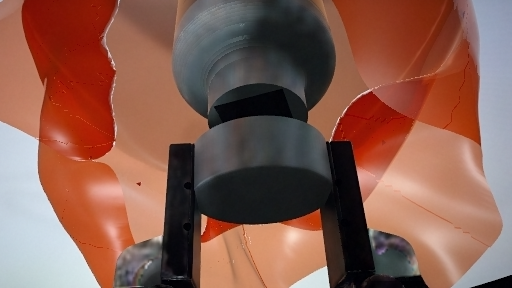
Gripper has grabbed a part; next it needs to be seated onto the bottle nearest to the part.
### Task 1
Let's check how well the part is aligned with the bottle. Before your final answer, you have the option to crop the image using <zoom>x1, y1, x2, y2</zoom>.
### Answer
<zoom>120, 40, 350, 270</zoom>
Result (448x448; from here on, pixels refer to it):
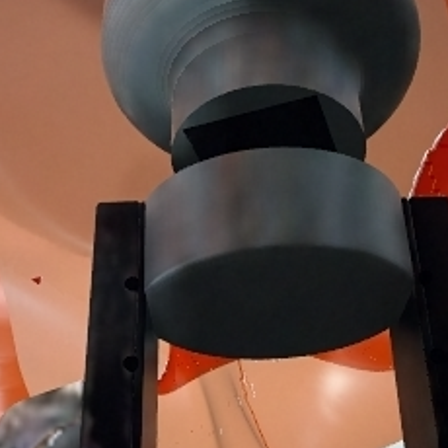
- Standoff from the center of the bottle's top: 11.7 mm
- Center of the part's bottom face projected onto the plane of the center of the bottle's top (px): (266, 164)
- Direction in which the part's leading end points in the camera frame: [-0.06, -0.85, 0.52]
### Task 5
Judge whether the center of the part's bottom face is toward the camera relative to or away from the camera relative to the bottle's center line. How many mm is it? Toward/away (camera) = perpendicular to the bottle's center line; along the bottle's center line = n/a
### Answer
Away, 1.5 mm
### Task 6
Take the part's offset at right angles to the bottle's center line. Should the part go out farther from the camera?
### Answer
No
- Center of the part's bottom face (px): (271, 222)
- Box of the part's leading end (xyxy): [140, 147, 401, 279]
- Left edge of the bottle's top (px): (170, 165)
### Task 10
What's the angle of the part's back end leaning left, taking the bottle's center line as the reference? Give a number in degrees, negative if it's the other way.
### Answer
0
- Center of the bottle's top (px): (269, 158)
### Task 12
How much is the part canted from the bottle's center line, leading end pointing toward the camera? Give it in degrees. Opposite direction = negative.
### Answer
9
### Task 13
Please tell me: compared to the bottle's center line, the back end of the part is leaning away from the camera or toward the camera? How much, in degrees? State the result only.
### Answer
Away, 9 degrees
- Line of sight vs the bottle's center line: 47 degrees
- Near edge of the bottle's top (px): (263, 84)
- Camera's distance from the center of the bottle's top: 13.3 cm
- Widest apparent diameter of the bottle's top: 197 px
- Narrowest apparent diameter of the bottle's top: 135 px
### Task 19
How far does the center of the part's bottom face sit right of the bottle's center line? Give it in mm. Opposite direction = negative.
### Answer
-0.4
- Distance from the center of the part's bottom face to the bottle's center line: 1.6 mm
